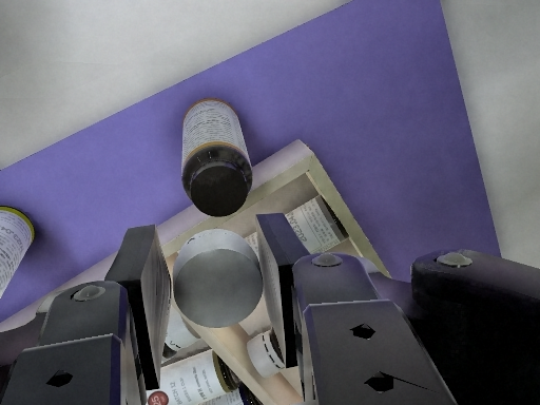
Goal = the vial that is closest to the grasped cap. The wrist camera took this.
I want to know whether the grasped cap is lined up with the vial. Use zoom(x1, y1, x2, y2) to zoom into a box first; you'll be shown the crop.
zoom(130, 140, 360, 370)
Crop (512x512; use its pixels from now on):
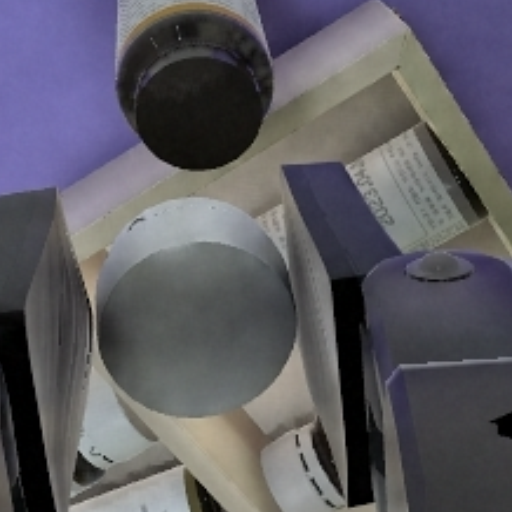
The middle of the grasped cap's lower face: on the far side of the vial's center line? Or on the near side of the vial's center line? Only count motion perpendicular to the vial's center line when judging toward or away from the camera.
Far side
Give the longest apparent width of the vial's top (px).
127 px
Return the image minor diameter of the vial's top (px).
113 px
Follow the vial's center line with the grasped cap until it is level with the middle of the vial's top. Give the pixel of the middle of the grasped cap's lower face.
[181, 142]
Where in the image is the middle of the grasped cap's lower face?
[191, 278]
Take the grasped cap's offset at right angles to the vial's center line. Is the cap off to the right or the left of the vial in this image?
The left
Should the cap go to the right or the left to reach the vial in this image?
The right
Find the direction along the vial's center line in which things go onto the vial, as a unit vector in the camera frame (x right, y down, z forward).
[-0.14, -0.44, 0.88]
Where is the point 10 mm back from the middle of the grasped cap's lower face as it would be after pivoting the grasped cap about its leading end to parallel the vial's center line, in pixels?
[195, 329]
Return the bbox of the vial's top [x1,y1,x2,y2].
[135, 57, 261, 170]
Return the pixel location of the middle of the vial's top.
[199, 115]
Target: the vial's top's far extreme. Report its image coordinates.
[204, 171]
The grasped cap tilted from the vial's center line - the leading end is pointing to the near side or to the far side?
Far side
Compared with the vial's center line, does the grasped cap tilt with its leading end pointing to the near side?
No
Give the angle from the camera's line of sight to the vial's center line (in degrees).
25 degrees
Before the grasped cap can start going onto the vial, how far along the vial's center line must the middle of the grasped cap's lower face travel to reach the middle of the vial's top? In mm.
36 mm
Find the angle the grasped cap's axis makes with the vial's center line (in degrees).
8 degrees
